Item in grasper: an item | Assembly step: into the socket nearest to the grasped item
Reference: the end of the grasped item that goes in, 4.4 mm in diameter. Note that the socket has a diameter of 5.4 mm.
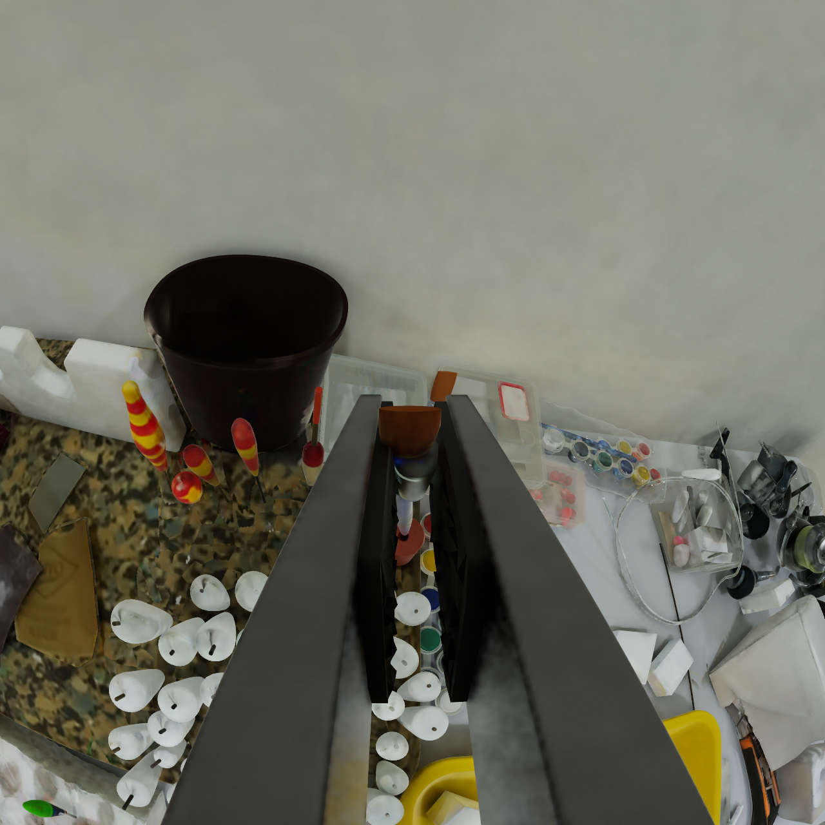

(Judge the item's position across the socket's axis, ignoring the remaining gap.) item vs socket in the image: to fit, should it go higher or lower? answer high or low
low
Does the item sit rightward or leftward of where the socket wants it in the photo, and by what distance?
Rightward, 1.9 mm
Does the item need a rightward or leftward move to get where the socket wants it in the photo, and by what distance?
Leftward, 1.9 mm
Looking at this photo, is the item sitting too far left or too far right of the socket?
It's sitting too far right.
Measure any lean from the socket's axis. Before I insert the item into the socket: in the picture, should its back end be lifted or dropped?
Dropped
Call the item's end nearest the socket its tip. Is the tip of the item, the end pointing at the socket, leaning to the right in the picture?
No
